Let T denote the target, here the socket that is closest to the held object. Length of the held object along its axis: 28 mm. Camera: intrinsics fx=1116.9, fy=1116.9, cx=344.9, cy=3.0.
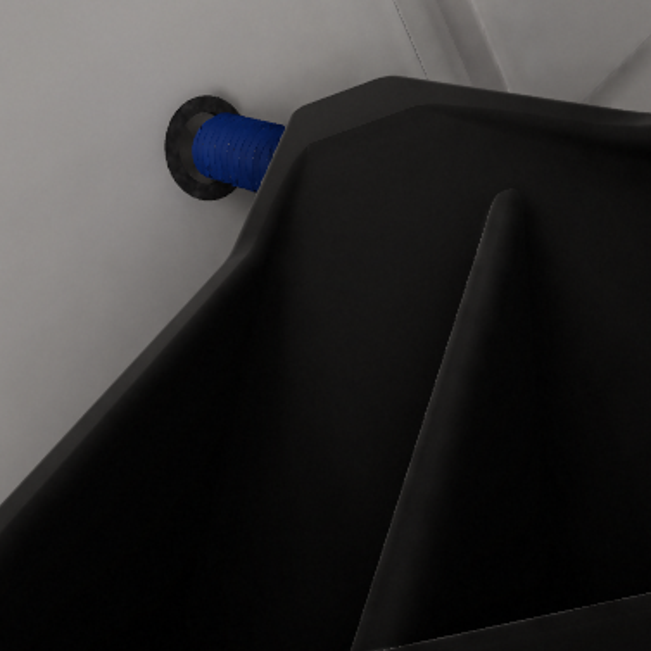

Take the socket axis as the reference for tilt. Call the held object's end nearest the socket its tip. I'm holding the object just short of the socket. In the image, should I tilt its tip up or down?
Down
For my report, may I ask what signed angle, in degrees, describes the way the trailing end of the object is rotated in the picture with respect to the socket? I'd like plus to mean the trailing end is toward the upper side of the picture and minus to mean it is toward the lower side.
-11.9°
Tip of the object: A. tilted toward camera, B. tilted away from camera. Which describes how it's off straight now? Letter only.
B
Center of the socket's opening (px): [209, 147]
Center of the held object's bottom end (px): [220, 145]
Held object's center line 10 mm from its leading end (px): [268, 158]
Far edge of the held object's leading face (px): [248, 143]
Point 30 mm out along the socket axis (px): [379, 129]
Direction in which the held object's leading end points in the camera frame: [-0.64, -0.05, 0.77]
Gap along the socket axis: 2.4 mm
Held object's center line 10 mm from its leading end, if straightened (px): [272, 140]
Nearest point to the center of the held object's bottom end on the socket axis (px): [220, 146]
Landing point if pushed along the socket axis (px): [208, 146]
